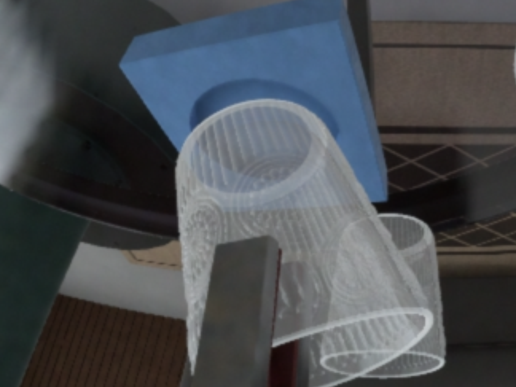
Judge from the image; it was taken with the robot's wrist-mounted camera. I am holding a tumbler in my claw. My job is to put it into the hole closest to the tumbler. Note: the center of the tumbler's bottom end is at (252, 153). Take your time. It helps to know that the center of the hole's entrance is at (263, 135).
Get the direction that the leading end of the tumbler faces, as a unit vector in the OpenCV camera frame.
[-0.22, -0.63, 0.74]
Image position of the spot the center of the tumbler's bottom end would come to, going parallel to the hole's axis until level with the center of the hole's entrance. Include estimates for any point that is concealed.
(259, 119)
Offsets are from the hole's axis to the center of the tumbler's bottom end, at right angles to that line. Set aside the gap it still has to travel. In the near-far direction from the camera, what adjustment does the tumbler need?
Move it farther from the camera.
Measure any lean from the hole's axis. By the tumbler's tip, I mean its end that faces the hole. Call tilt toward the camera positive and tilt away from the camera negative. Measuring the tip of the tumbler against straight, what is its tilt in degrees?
-7.8°
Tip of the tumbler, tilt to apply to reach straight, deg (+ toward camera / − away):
7.8°
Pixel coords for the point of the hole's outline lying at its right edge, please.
(337, 150)
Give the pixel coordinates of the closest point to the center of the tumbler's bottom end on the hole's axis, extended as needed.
(256, 169)
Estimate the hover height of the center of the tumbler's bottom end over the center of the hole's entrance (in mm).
20.5
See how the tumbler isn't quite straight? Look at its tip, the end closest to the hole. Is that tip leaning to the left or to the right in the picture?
Left
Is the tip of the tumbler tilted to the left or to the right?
The tip is tilted to the left.
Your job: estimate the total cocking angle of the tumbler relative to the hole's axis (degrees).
22.9
